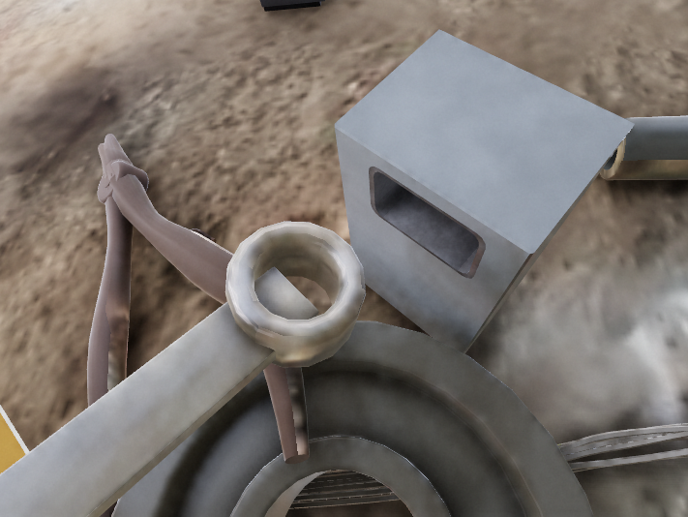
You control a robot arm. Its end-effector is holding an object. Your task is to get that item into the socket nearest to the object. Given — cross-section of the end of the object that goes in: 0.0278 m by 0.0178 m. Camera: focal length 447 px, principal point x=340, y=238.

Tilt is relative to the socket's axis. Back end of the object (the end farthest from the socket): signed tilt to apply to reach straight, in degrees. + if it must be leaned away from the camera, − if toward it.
12°
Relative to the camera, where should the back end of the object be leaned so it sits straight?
Away from the camera
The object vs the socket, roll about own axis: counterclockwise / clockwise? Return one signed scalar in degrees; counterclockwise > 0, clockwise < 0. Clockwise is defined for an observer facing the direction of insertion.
-7
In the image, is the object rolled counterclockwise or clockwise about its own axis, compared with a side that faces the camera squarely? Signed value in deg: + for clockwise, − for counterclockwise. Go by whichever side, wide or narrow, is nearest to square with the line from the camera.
-16
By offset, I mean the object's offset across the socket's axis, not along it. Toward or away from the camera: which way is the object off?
Toward the camera
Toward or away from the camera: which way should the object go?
Away from the camera
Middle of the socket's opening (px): x=421, y=223
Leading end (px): x=340, y=255
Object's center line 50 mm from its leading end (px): x=144, y=423
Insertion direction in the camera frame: [0.67, -0.68, 0.29]
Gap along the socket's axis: 2.03 cm
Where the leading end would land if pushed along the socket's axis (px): x=397, y=196
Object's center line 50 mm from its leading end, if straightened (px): x=167, y=435
